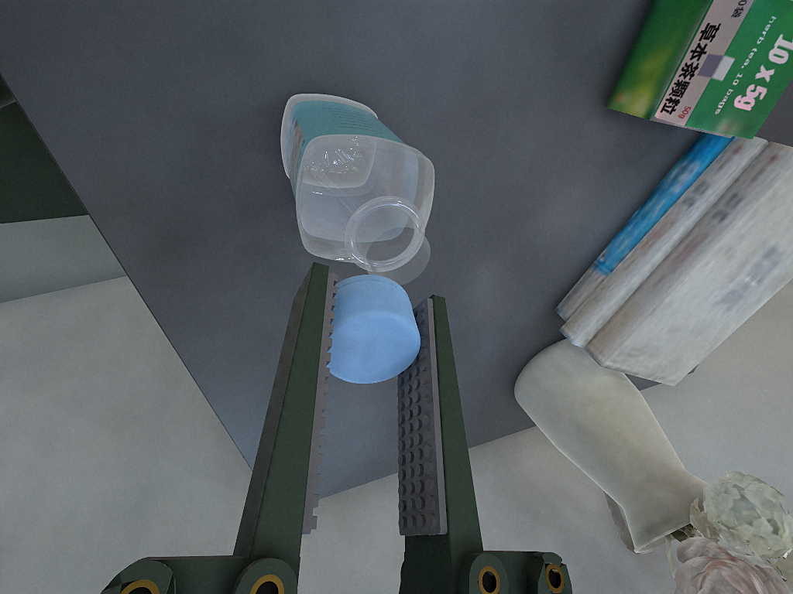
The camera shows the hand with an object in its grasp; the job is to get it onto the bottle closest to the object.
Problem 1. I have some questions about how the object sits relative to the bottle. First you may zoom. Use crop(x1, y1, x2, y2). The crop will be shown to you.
crop(210, 90, 500, 380)
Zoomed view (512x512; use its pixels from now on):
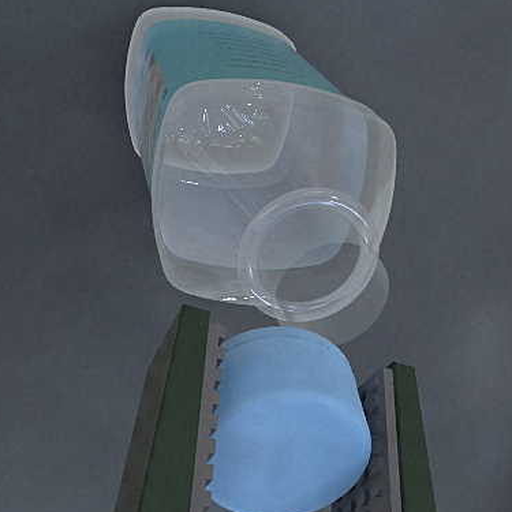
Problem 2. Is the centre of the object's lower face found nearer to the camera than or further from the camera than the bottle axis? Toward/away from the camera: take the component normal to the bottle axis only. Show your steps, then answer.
Leading end at [272, 392], bottle at [310, 259]
Gap along the axis ≈ 33.7 mm
Pushed straight on, it lands at [238, 303]
Its miss has a component of 8.3 px further from the camera
Scale that way ≈ 3.75 px/mm
Offset = 8.3 / 3.75 = 2.2 mm
So: further
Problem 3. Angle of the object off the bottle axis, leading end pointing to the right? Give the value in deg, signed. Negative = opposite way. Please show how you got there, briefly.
Leading end at [272, 392]
10 mm back along its center line: [279, 428]
If it were straight, that would be at [285, 425]
The difference has a component of 6.9 px to the left
At about 5.53 px/mm, that's 6.9 / 5.53 = 1.2 mm
Its rear end leans asin(1.2 / 10) = 7° that way, so its leading end points to the right
So: 7
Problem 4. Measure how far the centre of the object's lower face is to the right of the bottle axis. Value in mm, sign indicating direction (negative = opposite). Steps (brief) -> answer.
Leading end at [272, 392], bottle at [310, 259]
Gap along the axis ≈ 33.7 mm
Pushed straight on, it lands at [238, 303]
Its miss has a component of 83.9 px to the left
Scale that way ≈ 4.38 px/mm
Offset = 83.9 / 4.38 = 19.2 mm
So: -19.2
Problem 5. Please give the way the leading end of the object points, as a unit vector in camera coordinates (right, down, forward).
[-0.17, -0.61, 0.77]
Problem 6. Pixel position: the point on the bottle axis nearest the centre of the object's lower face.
[358, 340]
